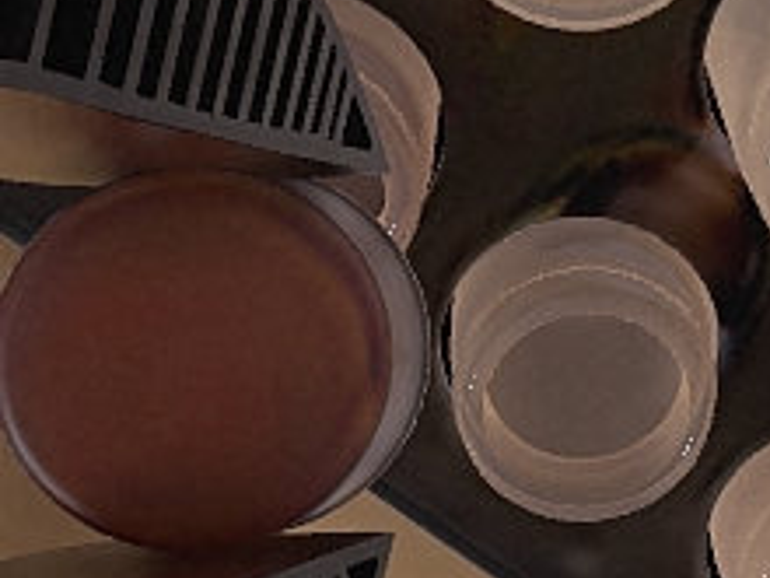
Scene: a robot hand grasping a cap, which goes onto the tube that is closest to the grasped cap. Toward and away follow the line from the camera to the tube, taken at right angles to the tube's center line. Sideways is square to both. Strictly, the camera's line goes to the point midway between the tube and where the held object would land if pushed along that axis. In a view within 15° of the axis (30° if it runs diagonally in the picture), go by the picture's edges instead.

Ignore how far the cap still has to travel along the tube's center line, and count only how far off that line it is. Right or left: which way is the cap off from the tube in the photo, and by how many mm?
Right, 1 mm

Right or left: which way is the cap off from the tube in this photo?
It's off to the right.

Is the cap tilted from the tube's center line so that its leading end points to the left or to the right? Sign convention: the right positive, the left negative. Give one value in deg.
+13

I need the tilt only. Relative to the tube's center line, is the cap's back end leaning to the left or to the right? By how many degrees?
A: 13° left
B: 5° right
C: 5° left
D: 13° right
A

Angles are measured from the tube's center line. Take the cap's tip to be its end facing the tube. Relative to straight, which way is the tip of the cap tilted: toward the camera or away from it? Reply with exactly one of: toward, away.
away

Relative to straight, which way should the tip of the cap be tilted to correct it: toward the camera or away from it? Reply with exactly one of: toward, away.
toward

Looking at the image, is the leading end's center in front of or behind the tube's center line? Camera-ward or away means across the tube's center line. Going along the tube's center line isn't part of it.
Behind

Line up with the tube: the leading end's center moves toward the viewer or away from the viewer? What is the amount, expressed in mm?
3 mm toward
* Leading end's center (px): (239, 350)
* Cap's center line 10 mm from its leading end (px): (206, 355)
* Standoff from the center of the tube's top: 30 mm
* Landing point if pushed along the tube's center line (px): (275, 235)
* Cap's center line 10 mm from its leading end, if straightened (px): (224, 396)
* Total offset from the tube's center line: 3 mm
